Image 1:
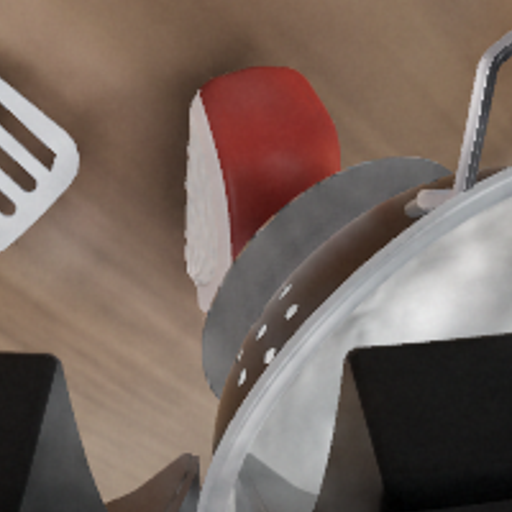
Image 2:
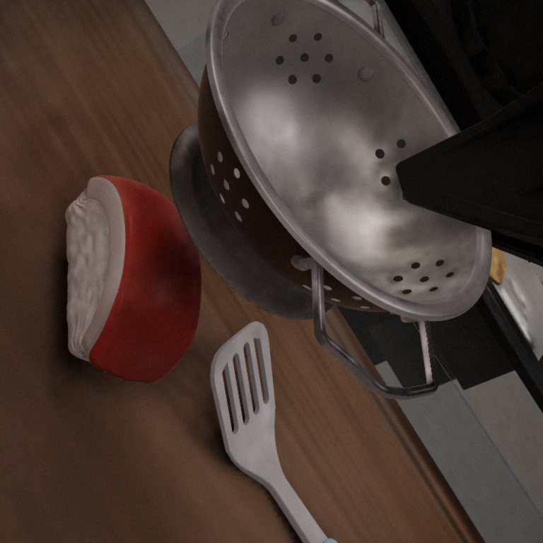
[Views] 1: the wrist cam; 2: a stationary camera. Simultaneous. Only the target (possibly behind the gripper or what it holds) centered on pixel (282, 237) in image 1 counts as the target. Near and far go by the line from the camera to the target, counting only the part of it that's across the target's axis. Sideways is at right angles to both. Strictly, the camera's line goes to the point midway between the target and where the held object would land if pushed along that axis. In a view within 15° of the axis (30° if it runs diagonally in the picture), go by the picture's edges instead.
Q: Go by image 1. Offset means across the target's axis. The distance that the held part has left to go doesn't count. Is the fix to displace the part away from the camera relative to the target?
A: Yes
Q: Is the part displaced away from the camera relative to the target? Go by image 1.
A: No
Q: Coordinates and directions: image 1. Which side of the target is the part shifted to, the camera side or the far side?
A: The camera side, 2.8 mm.
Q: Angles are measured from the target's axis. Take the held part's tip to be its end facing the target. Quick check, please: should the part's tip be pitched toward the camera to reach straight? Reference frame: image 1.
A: No
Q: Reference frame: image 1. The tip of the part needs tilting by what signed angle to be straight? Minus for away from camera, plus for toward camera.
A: -7°
